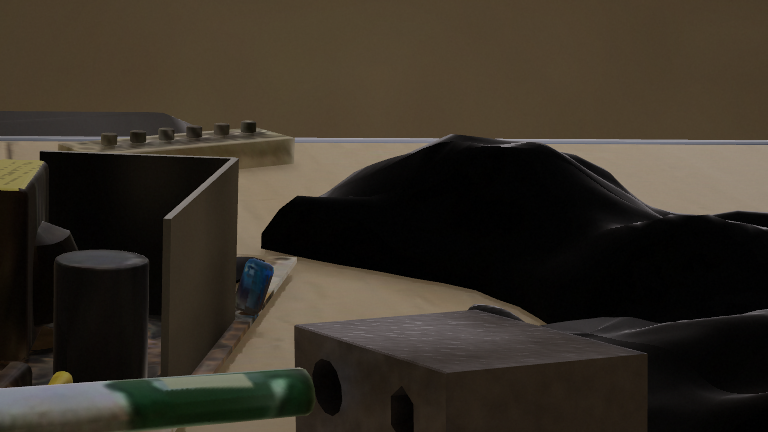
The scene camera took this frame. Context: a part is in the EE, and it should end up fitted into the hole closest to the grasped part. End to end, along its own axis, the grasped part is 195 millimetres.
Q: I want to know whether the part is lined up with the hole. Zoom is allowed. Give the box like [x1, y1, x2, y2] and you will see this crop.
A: [70, 82, 420, 432]
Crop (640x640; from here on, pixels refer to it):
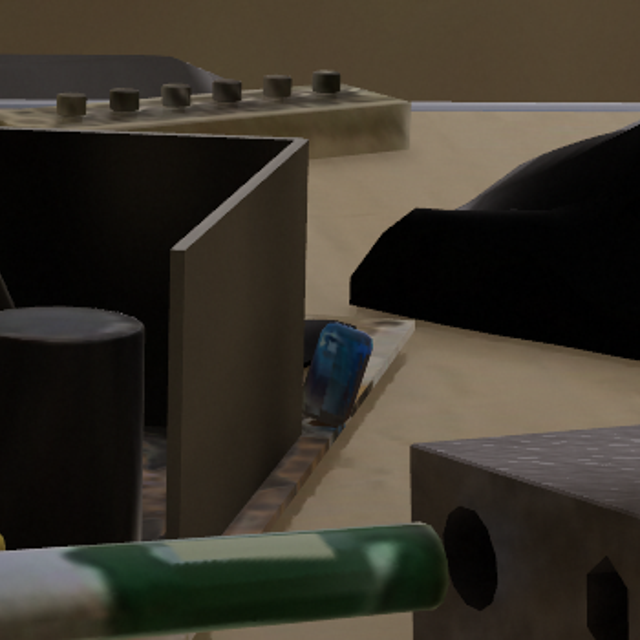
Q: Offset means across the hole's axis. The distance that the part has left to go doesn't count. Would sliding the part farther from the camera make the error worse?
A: No
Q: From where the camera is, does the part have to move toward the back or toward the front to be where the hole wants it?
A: back
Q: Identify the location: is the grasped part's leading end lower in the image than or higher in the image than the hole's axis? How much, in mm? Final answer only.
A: 0 mm
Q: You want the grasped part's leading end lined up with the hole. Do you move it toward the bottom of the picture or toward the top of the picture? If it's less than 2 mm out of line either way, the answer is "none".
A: none
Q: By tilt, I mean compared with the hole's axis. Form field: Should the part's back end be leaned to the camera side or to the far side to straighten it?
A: The back end should be leaned 2° to the far side.
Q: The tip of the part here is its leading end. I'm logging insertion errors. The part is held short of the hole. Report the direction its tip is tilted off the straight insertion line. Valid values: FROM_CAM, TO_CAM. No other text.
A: FROM_CAM
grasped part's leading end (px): (428, 565)
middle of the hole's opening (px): (470, 558)
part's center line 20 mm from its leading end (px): (254, 580)
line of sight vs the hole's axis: 66 degrees
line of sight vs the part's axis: 64 degrees
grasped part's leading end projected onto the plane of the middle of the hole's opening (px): (479, 560)
